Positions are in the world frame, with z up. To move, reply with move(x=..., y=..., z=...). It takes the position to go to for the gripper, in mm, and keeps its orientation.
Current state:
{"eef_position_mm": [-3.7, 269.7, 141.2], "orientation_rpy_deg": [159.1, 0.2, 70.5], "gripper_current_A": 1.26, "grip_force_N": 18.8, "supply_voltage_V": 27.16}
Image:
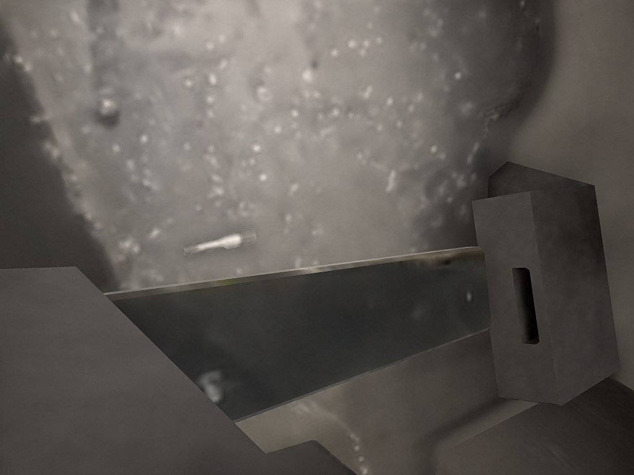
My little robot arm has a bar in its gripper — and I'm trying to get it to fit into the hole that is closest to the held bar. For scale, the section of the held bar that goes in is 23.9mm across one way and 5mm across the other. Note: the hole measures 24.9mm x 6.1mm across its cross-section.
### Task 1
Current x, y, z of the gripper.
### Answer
[-3.7, 269.7, 141.2]
